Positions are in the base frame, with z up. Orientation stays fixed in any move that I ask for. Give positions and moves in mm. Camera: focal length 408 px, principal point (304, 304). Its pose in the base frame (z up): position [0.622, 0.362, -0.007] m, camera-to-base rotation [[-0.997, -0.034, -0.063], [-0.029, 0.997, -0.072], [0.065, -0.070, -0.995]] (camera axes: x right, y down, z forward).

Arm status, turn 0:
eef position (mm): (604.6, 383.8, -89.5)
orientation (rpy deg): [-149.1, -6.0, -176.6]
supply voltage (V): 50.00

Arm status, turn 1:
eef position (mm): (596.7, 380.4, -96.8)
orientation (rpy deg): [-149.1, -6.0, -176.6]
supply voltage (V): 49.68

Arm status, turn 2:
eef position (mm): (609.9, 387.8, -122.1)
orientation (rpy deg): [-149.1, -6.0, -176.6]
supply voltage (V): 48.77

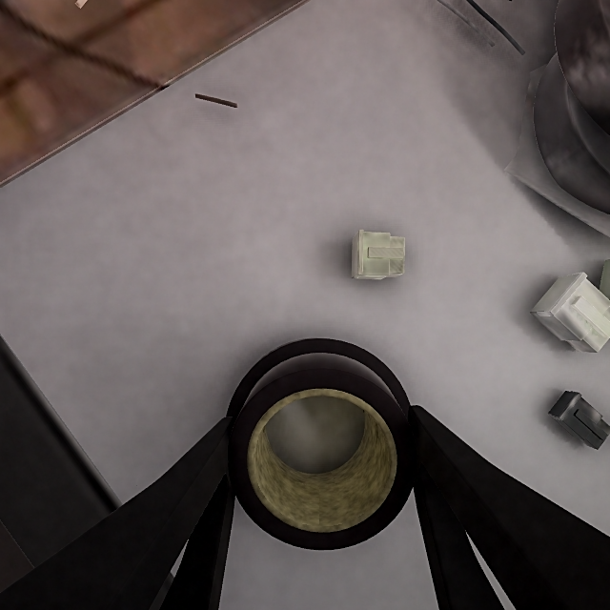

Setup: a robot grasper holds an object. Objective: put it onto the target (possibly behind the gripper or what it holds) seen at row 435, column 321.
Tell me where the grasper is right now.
(609.9, 387.8, -122.1)
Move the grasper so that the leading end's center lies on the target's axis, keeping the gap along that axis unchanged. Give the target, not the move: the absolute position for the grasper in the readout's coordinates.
(608.9, 390.9, -122.1)
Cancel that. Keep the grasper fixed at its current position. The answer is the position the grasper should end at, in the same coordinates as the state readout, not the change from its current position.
(609.9, 387.8, -122.1)
